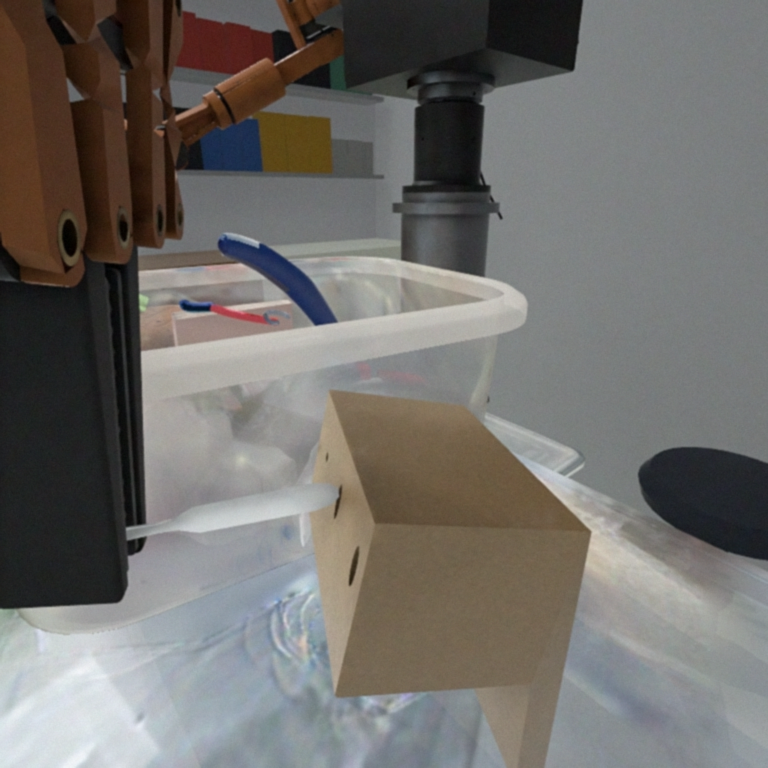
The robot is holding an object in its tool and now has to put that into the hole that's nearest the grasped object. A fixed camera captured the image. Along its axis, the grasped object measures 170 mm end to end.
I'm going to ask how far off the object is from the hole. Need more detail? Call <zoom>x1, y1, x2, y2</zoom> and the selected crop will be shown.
<zoom>210, 380, 390, 560</zoom>
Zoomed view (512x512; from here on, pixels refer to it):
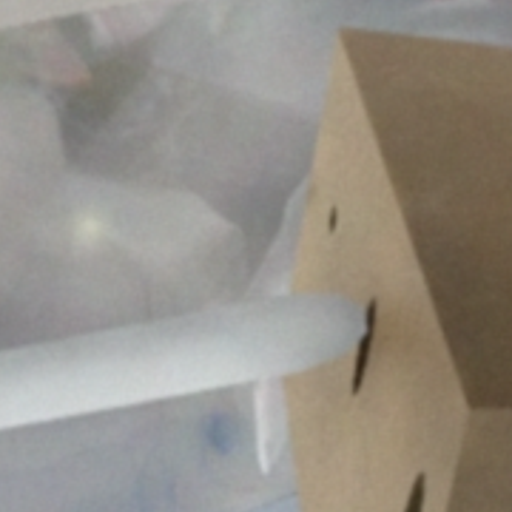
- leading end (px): [365, 319]
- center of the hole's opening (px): [364, 346]
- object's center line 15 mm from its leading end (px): [174, 356]
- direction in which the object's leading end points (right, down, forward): [0.98, -0.16, 0.15]
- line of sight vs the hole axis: 78°
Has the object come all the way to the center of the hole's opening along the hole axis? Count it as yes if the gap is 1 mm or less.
yes
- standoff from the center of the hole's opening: 0.5 mm
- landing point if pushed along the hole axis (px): [371, 319]
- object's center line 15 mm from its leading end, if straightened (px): [172, 308]
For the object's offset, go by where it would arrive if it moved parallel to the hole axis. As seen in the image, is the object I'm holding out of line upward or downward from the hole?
upward
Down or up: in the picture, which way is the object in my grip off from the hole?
up
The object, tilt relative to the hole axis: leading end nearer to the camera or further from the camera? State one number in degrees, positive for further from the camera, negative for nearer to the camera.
-12
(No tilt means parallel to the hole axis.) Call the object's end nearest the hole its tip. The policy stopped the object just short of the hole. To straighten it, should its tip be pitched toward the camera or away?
Its tip should be pitched away from the camera.
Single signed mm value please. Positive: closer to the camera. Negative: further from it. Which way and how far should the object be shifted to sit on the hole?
-2.0
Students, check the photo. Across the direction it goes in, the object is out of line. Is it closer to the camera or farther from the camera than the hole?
Closer
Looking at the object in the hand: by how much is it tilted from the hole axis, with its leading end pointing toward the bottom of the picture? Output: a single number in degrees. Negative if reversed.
-14
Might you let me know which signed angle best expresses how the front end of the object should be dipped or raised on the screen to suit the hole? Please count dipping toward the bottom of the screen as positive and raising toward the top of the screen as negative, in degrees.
+14°
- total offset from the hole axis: 2.9 mm
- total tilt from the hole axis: 18°
